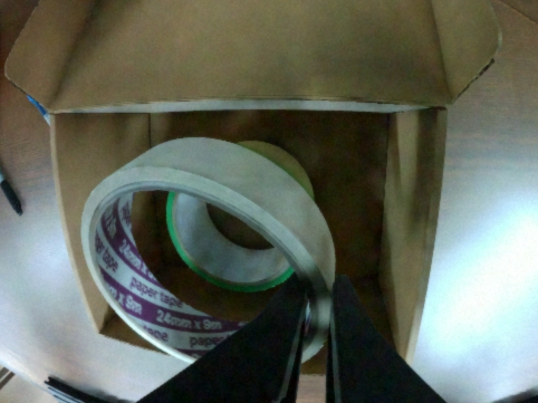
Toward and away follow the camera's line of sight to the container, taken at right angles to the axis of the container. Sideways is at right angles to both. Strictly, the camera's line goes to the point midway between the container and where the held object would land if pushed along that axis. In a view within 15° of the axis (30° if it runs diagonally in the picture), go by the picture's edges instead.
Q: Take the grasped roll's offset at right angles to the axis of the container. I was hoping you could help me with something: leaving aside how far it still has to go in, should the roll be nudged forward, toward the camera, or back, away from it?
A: back
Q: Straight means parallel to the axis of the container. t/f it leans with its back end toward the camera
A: false
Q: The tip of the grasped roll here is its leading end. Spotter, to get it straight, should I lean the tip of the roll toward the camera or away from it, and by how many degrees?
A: Away from the camera, 10°
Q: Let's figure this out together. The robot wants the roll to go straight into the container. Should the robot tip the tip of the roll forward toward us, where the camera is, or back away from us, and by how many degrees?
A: Back away from us, 10 degrees.
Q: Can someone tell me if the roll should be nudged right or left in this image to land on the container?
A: It should be nudged left.
